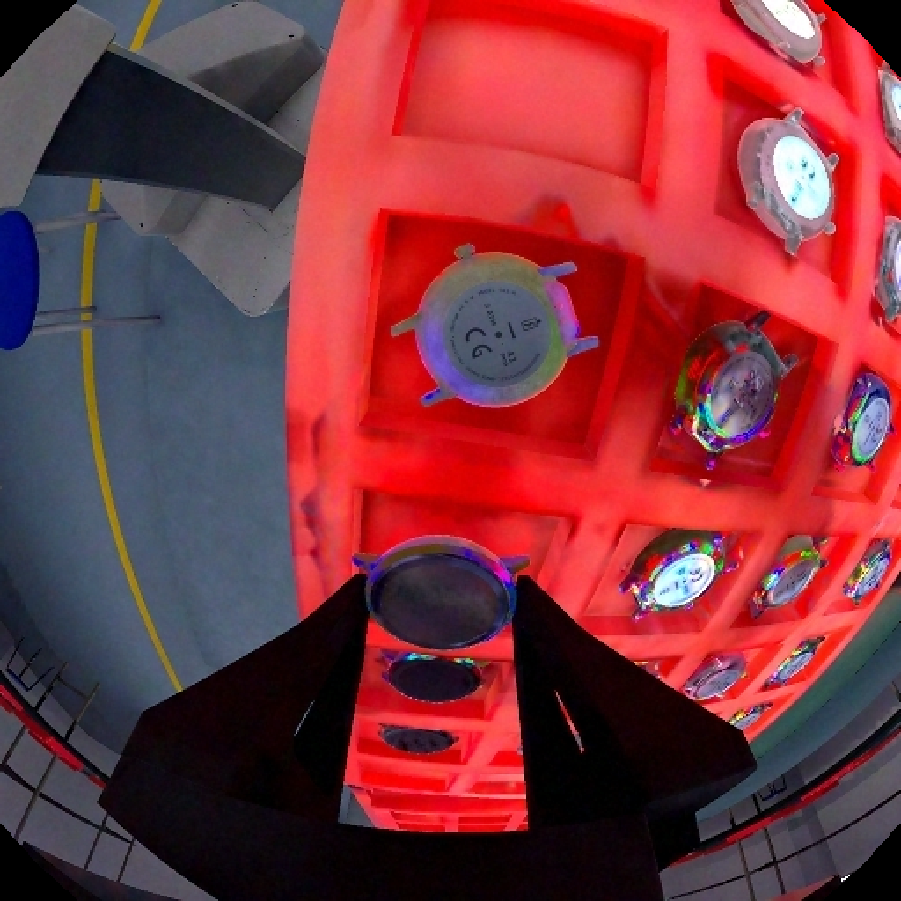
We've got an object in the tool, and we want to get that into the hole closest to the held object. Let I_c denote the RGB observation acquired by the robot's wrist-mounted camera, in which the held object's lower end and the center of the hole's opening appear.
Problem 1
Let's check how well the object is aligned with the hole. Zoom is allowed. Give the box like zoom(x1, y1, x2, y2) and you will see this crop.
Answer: zoom(270, 340, 710, 780)
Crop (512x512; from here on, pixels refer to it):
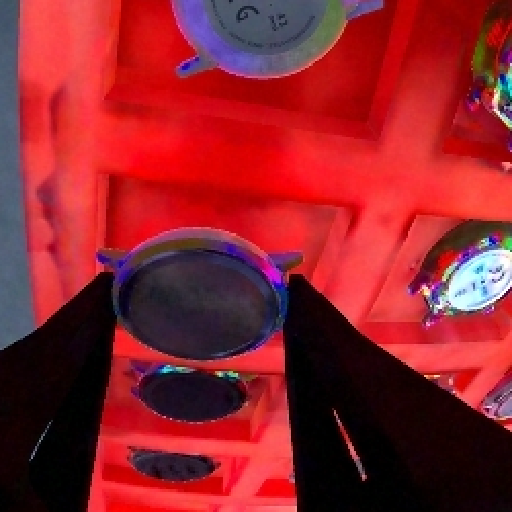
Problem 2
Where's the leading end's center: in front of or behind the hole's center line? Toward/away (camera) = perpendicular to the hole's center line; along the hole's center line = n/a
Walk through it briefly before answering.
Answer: Leading end at [200, 282], hole at [212, 272]
Gap along the axis ≈ 12.5 mm
Pushed straight in, it lands at [203, 251]
Its miss has a component of 20.4 px toward the viewer
Scale that way ≈ 2.63 px/mm
Offset = 20.4 / 2.63 = 7.8 mm
Final answer: in front
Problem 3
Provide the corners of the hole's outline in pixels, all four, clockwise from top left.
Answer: [96, 171], [356, 207], [301, 343], [95, 317]
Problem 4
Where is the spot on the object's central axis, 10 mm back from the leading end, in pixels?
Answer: [198, 309]
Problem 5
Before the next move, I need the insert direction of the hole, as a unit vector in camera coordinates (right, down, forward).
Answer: [0.03, -0.42, 0.91]
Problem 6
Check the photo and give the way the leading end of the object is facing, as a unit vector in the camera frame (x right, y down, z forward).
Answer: [0.03, -0.40, 0.91]
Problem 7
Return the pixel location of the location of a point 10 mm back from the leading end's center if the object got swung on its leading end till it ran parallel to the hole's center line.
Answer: [198, 310]
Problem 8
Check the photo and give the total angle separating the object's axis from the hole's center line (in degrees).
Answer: 1
